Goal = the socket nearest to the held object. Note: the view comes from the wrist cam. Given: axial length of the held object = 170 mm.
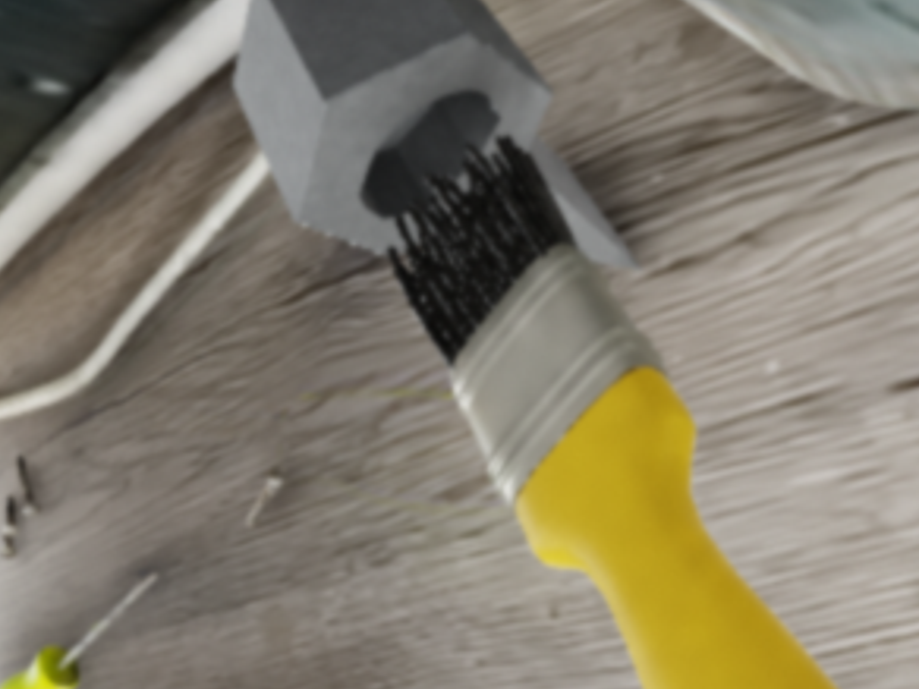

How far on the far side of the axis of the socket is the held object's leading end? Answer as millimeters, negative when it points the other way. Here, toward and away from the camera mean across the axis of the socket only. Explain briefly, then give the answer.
Leading end at [458, 209], socket at [426, 155]
Gap along the axis ≈ 17.8 mm
Pushed straight in, it lands at [415, 141]
Its miss has a component of 17.8 px towards the camera
Scale that way ≈ 3.81 px/mm
Offset = 17.8 / 3.81 = 4.7 mm
Answer: -4.7

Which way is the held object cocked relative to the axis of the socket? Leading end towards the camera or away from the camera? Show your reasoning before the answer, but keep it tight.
If it were straight, the held object would be seen about 52° from end-on
It's seen about 34° from end-on
Its back end leans 52 - 34 = 18° towards the camera, so its leading end points away from the camera
Answer: Away

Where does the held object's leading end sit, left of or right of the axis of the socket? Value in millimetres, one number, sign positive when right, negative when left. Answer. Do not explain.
-0.3

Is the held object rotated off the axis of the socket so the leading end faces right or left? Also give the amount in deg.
2° right
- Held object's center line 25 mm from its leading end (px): [504, 295]
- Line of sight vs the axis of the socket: 48°
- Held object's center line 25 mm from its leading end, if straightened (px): [528, 322]
